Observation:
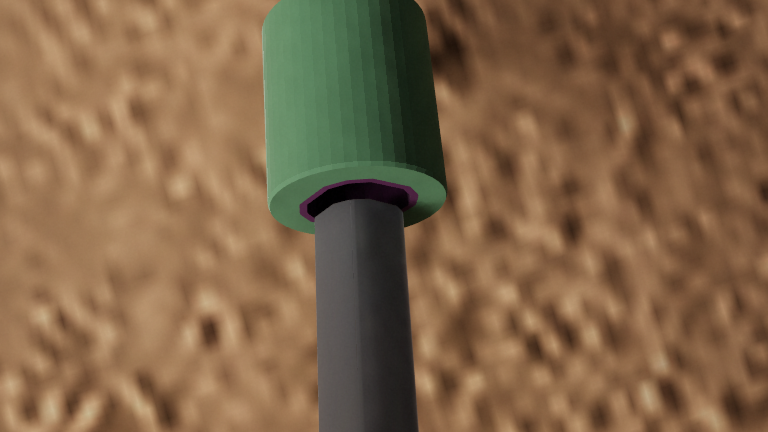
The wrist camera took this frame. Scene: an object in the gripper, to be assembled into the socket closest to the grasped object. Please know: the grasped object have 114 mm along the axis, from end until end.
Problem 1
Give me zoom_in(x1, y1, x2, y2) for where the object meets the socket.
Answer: zoom_in(170, 82, 520, 432)
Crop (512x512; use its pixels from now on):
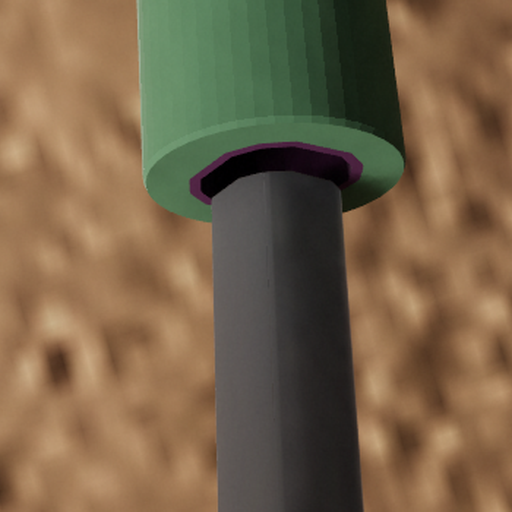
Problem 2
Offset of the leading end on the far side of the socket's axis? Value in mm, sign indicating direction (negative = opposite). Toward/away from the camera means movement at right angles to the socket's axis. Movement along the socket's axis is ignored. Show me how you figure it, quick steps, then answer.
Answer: Leading end at (275, 200), socket at (275, 179)
Gap along the axis ≈ 0.8 mm
Pushed straight in, it lands at (275, 192)
Its miss has a component of 12.8 px to the far side
Scale that way ≈ 4.07 px/mm
Offset = 12.8 / 4.07 = 3.1 mm
Answer: 3.1
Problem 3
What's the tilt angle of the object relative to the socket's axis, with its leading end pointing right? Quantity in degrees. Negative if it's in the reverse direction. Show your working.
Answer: Leading end at (275, 200)
20 mm back along its center line: (285, 405)
If it were straight, that would be at (292, 407)
The difference has a component of 6.8 px left
At about 11.28 px/mm, that's 6.8 / 11.28 = 0.6 mm
Its back end leans asin(0.6 / 20) = 2° that way, so its leading end points right
Answer: 2
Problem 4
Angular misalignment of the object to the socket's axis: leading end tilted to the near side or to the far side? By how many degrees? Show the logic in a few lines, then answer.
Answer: If it were straight, the object would be seen about 68° from end-on
It's seen about 65° from end-on
Its back end leans 68 - 65 = 3° to the near side, so its leading end points to the far side
Answer: Far side, 3 degrees
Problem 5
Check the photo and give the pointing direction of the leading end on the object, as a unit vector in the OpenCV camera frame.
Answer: [-0.06, -0.91, 0.42]
